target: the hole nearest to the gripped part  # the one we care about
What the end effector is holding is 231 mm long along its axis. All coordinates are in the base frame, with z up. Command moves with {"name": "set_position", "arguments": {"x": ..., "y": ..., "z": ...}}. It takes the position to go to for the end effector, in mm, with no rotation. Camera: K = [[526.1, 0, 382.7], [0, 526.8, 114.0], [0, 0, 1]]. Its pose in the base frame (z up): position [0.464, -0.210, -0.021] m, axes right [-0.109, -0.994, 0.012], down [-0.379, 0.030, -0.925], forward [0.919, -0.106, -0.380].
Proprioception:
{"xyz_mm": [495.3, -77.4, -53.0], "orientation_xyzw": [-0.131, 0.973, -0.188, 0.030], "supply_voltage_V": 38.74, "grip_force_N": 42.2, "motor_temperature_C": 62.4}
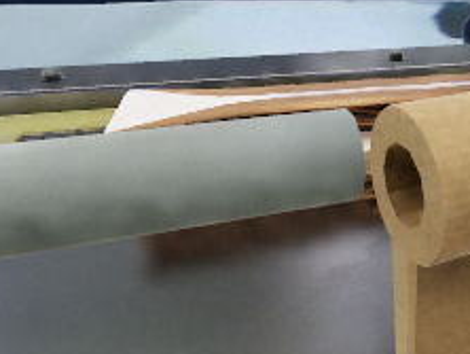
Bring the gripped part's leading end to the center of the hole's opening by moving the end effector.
{"name": "set_position", "arguments": {"x": 499.3, "y": -85.5, "z": -60.7}}
